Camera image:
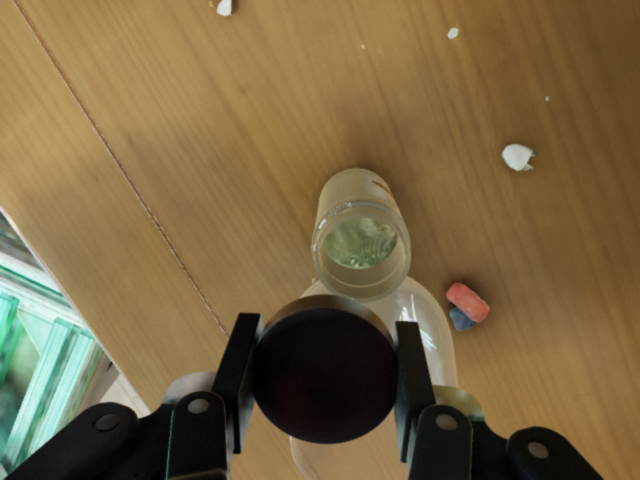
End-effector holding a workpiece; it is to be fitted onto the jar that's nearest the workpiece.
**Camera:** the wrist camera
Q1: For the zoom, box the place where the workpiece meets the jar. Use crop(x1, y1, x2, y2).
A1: crop(240, 120, 540, 420)
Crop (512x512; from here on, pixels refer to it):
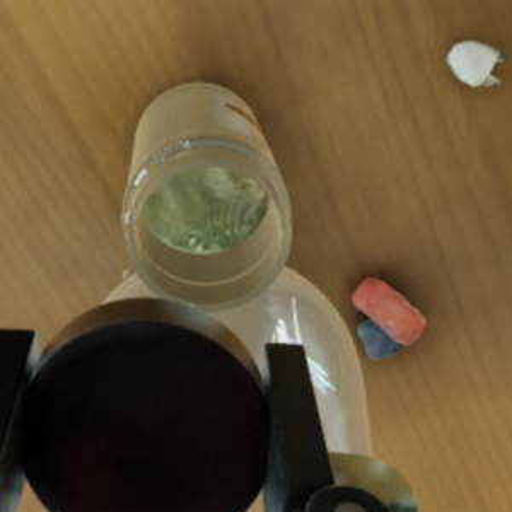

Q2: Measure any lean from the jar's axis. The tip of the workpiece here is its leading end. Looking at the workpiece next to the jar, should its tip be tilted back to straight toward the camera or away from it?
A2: Its tip should be tilted back toward the camera.

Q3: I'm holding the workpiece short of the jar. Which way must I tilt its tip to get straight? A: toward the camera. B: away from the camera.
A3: A

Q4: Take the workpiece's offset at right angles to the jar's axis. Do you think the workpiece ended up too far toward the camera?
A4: No

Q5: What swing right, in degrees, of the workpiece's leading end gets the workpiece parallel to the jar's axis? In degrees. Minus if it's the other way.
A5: 0
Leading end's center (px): (146, 409)
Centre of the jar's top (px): (208, 238)
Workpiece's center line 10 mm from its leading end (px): (144, 437)
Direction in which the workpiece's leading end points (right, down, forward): [0.05, -0.24, 0.97]
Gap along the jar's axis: 4.52 cm
